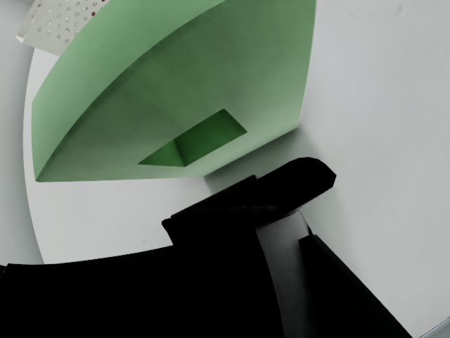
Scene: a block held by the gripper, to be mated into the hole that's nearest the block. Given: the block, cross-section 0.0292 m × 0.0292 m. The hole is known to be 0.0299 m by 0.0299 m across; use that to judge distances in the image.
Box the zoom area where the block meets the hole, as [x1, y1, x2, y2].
[100, 50, 310, 260]
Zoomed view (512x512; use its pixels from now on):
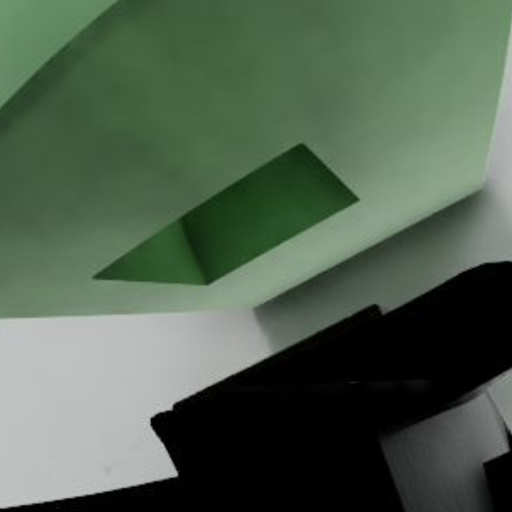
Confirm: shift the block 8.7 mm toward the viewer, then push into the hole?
No. Roll the block 5.0° anticlockwise, as seen from its rear end. Then make that move, and push it straight in.
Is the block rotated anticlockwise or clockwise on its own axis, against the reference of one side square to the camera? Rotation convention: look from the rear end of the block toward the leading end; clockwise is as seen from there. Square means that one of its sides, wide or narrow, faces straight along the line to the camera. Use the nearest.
anticlockwise
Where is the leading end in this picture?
[295, 350]
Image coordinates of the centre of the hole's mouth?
[241, 232]
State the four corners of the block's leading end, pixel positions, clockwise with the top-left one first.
[168, 405], [375, 301], [389, 307], [245, 379]
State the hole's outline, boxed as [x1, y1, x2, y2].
[89, 142, 360, 285]
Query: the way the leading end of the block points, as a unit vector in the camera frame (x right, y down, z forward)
[-0.44, -0.89, 0.15]
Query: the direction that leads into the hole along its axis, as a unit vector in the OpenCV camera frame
[-0.42, -0.90, 0.15]
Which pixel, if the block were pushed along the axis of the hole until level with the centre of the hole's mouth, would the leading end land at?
[249, 248]
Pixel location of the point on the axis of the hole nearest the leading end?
[293, 347]
